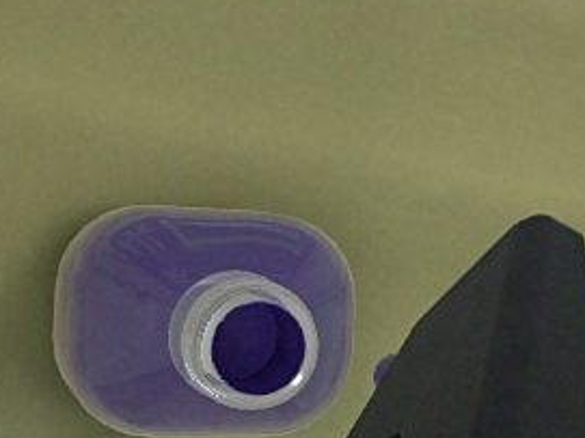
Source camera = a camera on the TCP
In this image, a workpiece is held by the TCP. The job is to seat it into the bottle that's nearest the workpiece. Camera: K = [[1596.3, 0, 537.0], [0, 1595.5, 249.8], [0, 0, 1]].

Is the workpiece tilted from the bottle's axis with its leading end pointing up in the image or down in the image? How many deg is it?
Unclear from this view: probably between 15° up and 39° down. I'd look again from closer, or from another side.
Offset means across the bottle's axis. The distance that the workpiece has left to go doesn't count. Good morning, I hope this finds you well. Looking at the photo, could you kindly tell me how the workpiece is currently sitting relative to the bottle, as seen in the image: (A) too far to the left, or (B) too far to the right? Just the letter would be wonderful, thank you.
B
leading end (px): [391, 374]
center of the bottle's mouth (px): [259, 348]
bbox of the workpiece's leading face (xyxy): [368, 351, 413, 397]
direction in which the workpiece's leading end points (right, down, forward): [-0.36, -0.05, 0.93]
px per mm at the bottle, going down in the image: 10.2
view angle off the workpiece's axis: 18°
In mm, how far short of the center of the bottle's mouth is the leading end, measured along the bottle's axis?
Hard to tell from nearly end-on: probably 21 to 37 mm. A side view would settle it.
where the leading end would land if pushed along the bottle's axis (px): [323, 344]
